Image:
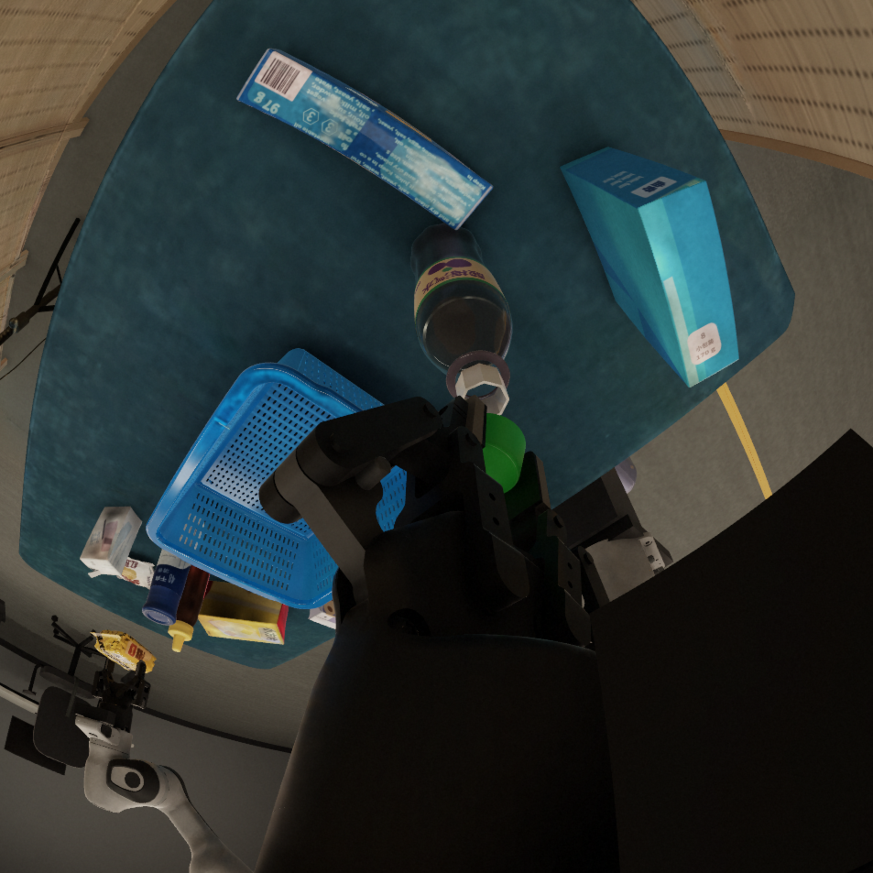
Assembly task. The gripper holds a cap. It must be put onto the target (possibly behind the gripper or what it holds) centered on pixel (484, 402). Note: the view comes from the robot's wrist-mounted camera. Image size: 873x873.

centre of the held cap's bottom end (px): [490, 442]
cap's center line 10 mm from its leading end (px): [486, 456]
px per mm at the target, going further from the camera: 1.6
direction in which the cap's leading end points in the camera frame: [0.26, -0.57, 0.78]
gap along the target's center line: 32.1 mm
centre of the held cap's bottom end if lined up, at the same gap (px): [495, 445]
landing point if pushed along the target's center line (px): [480, 398]
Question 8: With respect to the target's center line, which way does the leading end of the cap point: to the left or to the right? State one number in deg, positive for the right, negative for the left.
19
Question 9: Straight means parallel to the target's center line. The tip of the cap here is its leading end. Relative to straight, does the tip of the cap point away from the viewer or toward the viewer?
away
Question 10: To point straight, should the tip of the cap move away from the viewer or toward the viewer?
toward
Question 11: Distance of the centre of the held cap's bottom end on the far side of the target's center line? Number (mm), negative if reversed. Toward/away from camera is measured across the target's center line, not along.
-2.8
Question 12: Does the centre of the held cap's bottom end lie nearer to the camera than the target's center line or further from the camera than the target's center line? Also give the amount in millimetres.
2.8 mm nearer
